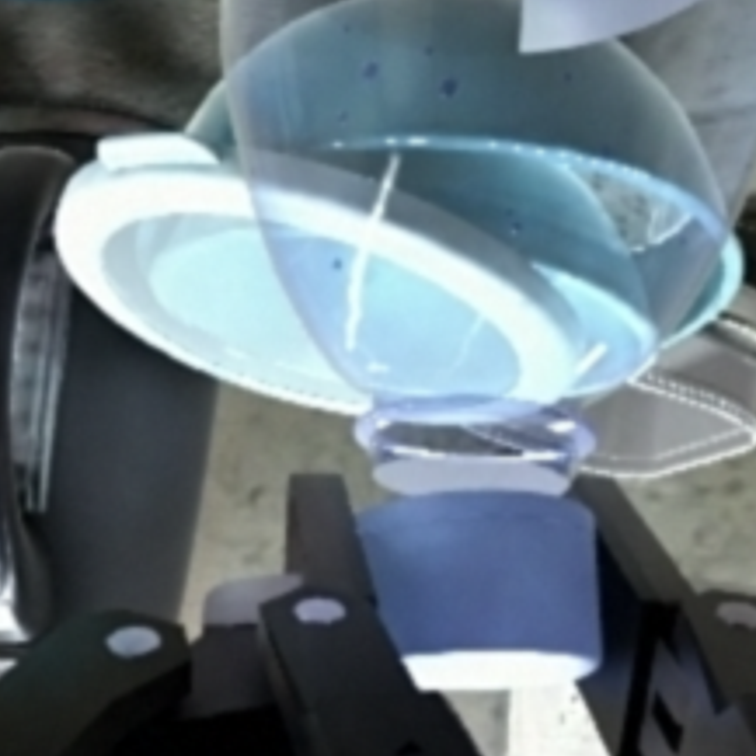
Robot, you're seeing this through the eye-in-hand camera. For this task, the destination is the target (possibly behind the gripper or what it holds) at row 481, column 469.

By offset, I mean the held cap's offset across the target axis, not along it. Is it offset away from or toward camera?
Toward
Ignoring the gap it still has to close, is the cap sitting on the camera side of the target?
Yes
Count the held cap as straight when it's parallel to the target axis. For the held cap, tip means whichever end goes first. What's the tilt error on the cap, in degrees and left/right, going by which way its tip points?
6.0° left
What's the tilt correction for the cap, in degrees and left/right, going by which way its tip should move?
6.0° right
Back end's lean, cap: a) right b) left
a
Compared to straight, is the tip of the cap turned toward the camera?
No
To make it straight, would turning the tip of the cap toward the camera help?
Yes
